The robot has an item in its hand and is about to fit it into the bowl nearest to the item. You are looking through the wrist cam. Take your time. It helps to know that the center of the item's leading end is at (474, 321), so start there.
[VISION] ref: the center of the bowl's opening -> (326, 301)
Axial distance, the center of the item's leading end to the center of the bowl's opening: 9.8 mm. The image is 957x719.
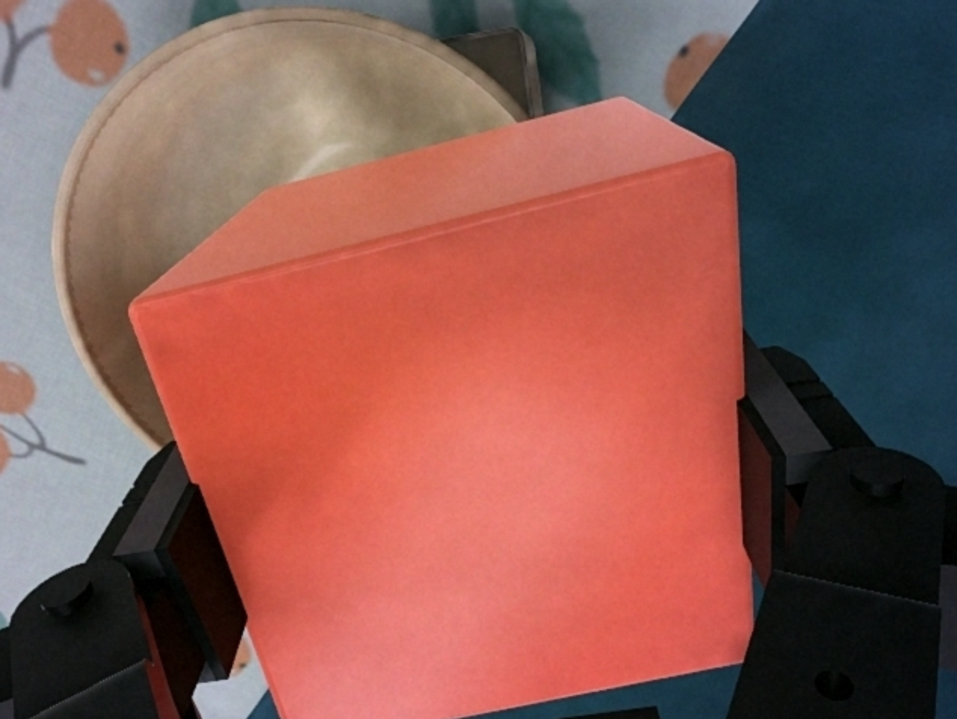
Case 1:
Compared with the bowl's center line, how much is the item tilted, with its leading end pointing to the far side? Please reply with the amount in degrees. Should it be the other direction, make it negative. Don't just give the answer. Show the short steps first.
If it were straight, the item would be seen about 22° from end-on
It's seen about 21° from end-on
Its back end leans 22 - 21 = 1° to the near side, so its leading end points to the far side
Answer: 1

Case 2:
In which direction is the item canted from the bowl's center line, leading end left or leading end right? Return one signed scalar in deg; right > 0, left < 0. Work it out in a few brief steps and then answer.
Leading end at (474, 321)
50 mm back along its center line: (474, 440)
If it were straight, that would be at (470, 445)
The difference has a component of 3.0 px right
At about 6.6 px/mm, that's 3.0 / 6.6 = 0.5 mm
Its back end leans asin(0.5 / 50) = 1° that way, so its leading end points left
Answer: -1

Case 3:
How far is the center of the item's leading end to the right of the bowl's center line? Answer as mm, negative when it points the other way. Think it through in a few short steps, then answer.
Leading end at (474, 321), bowl at (326, 301)
Gap along the axis ≈ 9.8 mm
Pushed straight in, it lands at (474, 305)
Its miss has a component of 144.1 px right
Scale that way ≈ 4.59 px/mm
Offset = 144.1 / 4.59 = 31.4 mm
Answer: 31.4

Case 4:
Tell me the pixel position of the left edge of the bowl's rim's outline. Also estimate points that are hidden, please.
(63, 227)

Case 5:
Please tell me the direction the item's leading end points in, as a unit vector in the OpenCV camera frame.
[-0.01, -0.40, 0.91]

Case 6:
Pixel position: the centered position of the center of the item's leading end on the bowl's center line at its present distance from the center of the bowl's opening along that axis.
(317, 318)

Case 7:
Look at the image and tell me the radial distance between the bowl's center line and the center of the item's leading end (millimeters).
32.6
